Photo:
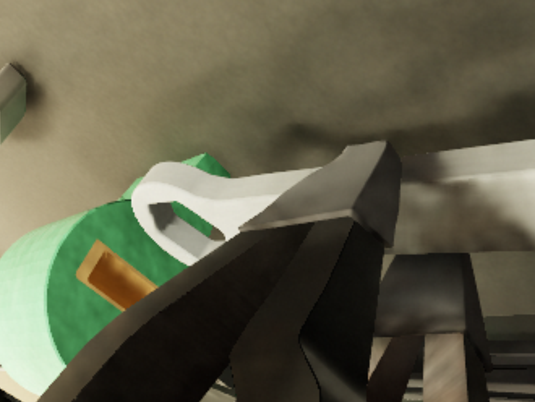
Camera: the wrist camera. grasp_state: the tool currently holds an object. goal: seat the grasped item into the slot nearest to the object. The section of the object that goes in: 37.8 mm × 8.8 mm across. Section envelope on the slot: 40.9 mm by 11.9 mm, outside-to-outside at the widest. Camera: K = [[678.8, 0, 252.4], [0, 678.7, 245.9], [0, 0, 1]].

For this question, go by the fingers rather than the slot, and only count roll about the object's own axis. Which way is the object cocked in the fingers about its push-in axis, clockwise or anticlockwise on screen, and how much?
clockwise, 5°

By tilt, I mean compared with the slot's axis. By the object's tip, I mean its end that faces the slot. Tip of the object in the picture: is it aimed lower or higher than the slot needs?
higher

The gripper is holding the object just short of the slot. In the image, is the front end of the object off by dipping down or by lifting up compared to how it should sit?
up

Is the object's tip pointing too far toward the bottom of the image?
No

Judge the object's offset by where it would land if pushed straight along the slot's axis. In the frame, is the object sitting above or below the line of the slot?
Above

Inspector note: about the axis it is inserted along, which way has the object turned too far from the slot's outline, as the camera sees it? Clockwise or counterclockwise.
clockwise

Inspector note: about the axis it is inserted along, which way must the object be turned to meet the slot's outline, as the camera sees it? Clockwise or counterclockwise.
counterclockwise

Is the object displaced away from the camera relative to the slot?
No
